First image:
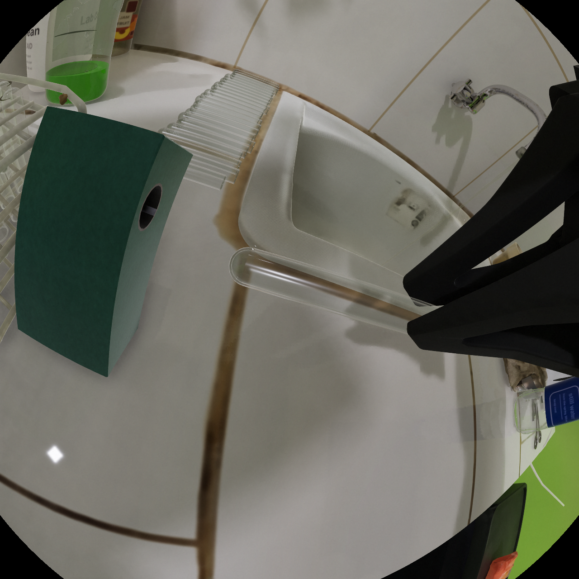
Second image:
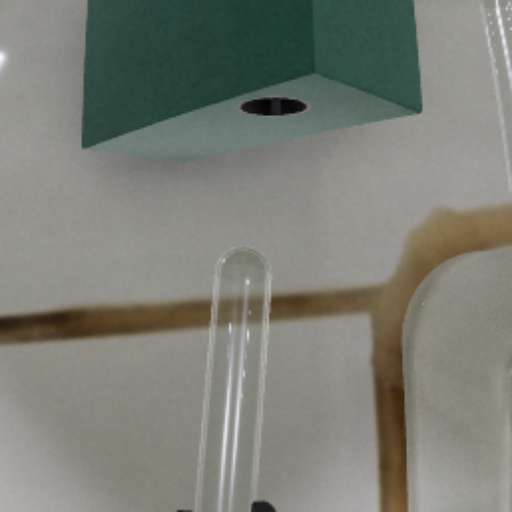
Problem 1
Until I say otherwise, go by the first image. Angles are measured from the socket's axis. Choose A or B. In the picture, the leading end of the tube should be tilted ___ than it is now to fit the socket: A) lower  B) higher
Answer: B
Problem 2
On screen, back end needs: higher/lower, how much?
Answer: Lower, 6.0°
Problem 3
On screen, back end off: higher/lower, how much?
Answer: Higher, 6.0°
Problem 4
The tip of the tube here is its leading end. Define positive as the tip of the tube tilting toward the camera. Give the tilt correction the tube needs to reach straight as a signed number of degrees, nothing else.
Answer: 17.6
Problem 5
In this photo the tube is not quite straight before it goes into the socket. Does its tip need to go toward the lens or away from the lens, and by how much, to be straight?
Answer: Toward the lens, 17.6°
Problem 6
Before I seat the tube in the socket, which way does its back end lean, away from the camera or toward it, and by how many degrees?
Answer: Toward the camera, by 17.6 degrees.
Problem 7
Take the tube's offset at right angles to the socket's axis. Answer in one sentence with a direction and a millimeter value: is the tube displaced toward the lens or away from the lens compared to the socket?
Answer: It is displaced 2.0 mm toward the lens.
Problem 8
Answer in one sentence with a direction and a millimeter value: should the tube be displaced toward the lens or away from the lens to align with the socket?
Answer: It should be displaced 2.0 mm away from the lens.
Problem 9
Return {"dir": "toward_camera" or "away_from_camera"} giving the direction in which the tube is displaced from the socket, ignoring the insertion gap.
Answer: {"dir": "toward_camera"}
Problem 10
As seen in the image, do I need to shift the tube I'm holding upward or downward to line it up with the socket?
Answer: upward
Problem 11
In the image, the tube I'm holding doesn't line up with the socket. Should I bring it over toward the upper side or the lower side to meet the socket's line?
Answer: upper
